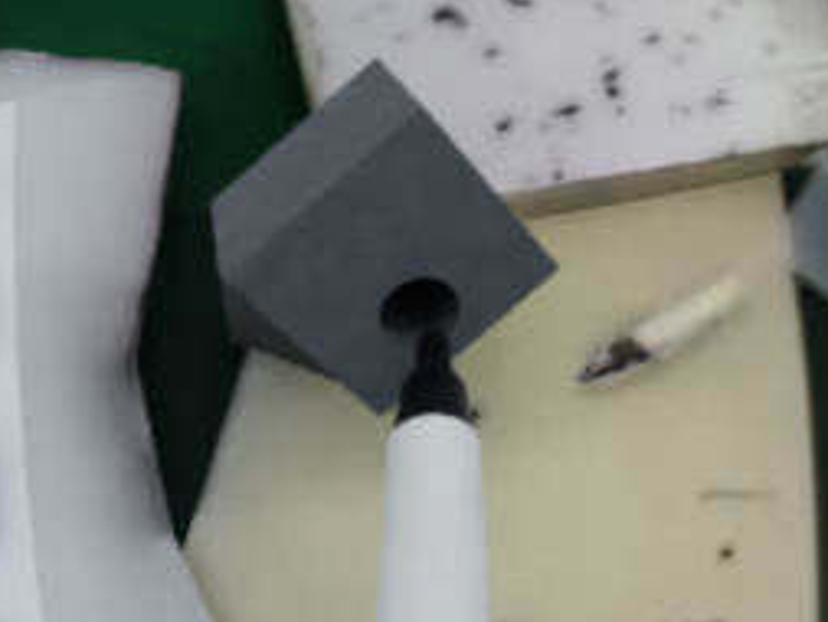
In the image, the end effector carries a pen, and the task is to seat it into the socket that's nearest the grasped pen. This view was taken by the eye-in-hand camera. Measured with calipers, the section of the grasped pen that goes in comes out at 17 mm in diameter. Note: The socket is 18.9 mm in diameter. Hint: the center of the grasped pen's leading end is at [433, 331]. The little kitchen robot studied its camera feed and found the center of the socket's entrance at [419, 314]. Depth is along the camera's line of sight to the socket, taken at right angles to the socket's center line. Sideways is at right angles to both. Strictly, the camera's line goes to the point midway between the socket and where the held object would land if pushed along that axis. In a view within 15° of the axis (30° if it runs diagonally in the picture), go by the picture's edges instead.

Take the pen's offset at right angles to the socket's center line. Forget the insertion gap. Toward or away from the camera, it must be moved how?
Away from the camera
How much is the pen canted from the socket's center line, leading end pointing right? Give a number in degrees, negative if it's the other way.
+18
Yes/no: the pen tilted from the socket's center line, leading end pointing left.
No
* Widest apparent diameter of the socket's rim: 84 px
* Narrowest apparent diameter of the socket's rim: 69 px
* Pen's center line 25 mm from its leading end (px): [433, 415]
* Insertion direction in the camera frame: [-0.22, -0.28, 0.94]
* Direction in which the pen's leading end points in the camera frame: [0.05, -0.43, 0.90]
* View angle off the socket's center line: 34 degrees
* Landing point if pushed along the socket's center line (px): [419, 307]
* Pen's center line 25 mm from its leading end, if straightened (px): [469, 397]
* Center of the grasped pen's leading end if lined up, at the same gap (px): [433, 339]
